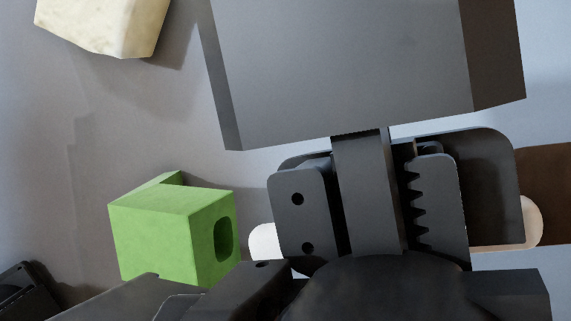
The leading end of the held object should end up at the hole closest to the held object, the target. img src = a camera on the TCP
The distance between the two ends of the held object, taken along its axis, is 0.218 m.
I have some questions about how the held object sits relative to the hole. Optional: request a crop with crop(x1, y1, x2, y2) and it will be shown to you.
crop(200, 190, 300, 290)
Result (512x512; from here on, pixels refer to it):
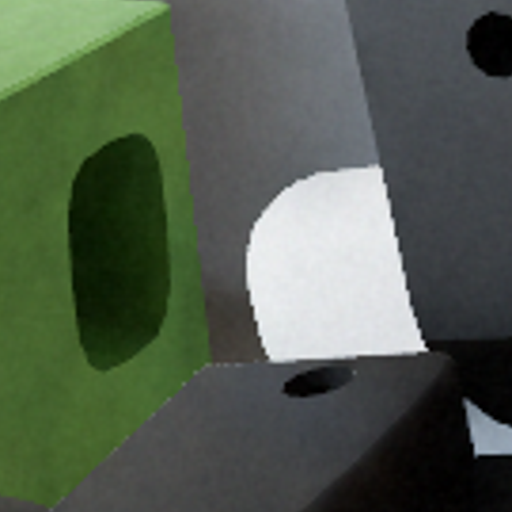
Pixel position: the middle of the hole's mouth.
(120, 251)
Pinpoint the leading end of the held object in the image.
(260, 296)
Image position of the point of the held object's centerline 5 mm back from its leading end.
(311, 291)
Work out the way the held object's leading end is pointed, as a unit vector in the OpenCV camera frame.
[-0.93, 0.15, 0.33]
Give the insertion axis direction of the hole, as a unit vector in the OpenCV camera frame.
[-0.87, -0.05, 0.48]
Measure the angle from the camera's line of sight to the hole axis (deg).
54 degrees
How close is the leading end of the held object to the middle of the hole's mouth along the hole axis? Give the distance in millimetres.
11.1 mm
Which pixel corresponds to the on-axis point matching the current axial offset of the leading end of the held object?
(223, 268)
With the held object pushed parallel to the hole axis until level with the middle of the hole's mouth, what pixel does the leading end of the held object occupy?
(159, 278)
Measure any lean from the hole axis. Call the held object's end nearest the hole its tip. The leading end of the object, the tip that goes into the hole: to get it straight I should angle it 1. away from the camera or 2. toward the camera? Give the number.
1
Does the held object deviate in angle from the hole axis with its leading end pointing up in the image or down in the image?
down
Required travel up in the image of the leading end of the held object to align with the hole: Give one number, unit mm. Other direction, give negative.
1.8
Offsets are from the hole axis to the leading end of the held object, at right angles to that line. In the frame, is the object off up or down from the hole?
down
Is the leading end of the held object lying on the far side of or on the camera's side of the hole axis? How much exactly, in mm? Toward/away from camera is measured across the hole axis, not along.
far side, 6.8 mm
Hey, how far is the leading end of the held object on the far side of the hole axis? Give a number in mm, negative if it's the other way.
6.8
